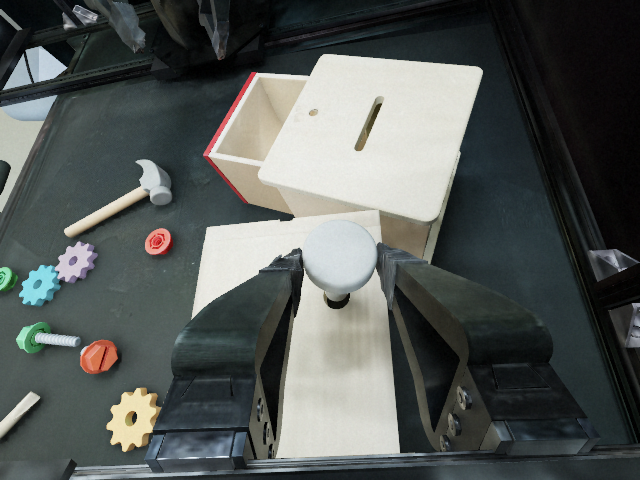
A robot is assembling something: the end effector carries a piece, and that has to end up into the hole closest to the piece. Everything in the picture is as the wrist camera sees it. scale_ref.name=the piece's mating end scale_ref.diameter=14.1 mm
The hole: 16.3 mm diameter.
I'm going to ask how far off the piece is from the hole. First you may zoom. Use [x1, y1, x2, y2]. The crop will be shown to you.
[280, 230, 380, 330]
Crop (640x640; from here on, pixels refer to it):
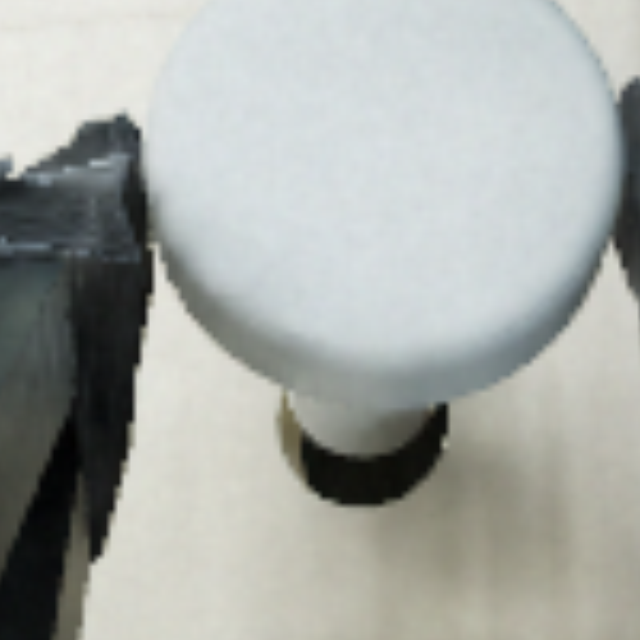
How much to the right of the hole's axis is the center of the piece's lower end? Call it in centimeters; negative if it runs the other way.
0.0
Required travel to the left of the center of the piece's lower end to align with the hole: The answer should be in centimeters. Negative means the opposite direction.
0.0
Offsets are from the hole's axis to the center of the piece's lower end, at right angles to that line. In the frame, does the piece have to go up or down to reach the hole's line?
It has to go down in the frame.
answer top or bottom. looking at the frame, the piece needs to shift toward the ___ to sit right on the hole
bottom
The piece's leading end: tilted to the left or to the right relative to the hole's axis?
left
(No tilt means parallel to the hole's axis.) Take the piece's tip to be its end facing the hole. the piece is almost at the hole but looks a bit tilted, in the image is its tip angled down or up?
its tip is angled down.
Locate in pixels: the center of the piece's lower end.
[360, 386]
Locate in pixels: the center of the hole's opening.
[362, 420]
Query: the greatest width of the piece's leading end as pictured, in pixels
147
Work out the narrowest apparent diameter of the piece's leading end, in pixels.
140
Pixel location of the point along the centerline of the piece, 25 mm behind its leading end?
[370, 290]
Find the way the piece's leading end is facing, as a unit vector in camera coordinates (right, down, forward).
[0.02, 0.46, 0.89]
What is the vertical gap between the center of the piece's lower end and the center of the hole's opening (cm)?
0.3
